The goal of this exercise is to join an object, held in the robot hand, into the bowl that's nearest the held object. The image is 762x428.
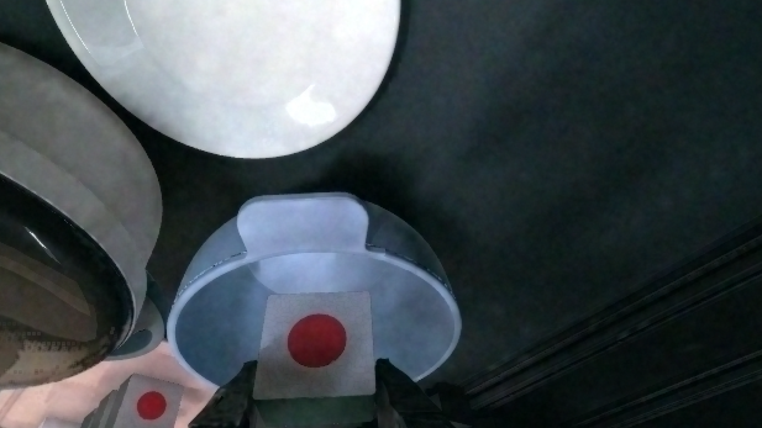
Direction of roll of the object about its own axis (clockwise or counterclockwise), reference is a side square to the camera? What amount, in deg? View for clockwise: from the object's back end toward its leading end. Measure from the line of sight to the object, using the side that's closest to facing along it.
4° counterclockwise
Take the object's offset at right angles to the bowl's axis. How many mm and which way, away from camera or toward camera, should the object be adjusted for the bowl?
28.5 mm away from the camera.
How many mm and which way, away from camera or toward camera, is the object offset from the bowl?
28.5 mm toward the camera.
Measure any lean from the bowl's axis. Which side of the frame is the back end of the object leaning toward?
Left
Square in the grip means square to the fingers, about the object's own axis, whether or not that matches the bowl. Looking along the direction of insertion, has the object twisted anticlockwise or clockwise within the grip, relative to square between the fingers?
anticlockwise
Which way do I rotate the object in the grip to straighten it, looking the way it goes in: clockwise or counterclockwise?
clockwise
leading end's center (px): (321, 310)
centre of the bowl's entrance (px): (321, 346)
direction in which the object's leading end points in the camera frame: [-0.06, -0.72, 0.70]
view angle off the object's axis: 56°
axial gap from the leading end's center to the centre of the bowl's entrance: 0.15 cm
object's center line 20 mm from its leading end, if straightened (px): (321, 360)
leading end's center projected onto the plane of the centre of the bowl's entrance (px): (321, 306)
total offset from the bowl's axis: 2.85 cm
